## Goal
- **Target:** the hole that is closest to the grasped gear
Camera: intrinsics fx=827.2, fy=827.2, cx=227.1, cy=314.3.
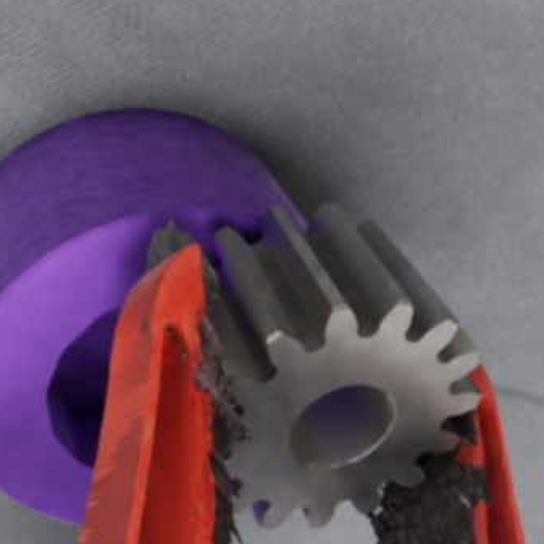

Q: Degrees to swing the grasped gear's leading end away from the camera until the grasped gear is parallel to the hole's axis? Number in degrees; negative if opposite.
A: 0

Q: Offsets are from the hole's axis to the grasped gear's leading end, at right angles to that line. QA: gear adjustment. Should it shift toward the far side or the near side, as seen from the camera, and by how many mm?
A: Far side, 10 mm

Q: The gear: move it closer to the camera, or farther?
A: Farther

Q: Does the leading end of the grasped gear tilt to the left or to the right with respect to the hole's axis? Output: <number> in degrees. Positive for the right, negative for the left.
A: 1

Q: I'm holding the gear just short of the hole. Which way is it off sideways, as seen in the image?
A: Right.
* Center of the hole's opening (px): [171, 390]
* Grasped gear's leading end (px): [282, 317]
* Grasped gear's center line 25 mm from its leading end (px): [341, 425]
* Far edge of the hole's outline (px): [211, 463]
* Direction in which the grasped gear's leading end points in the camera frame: [-0.27, -0.59, 0.76]
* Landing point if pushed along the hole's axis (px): [270, 295]
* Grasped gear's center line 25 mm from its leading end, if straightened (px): [343, 423]
